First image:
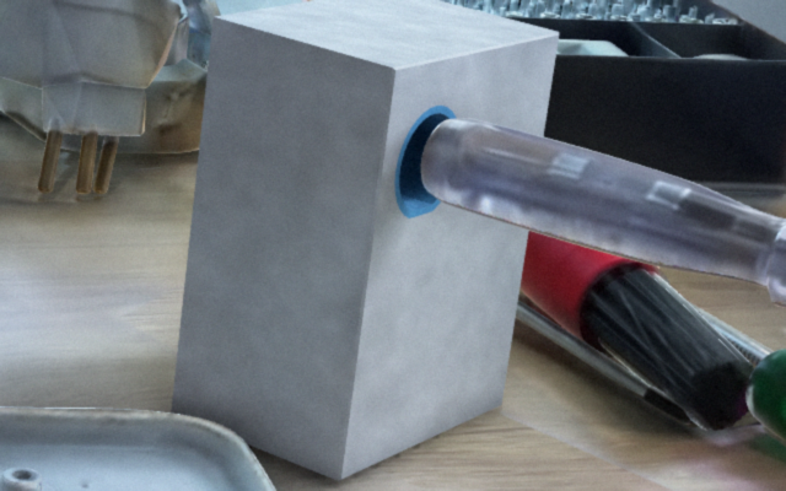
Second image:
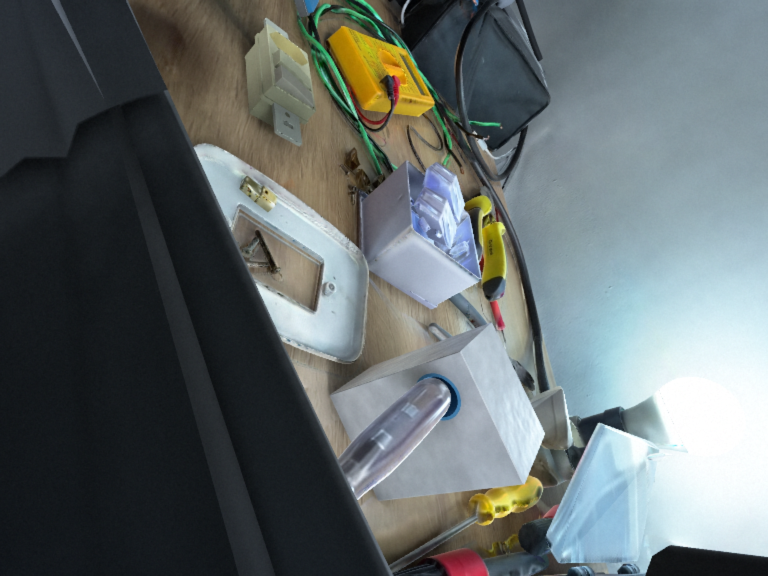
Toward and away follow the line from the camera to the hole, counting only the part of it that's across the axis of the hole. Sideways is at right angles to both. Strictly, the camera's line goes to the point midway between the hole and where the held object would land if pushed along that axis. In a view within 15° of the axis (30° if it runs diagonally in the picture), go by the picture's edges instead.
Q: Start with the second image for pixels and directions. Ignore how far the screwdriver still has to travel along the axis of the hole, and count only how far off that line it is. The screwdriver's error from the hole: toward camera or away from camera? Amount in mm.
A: Toward camera, 4 mm.
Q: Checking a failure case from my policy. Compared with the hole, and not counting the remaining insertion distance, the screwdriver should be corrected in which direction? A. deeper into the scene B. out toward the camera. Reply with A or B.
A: A
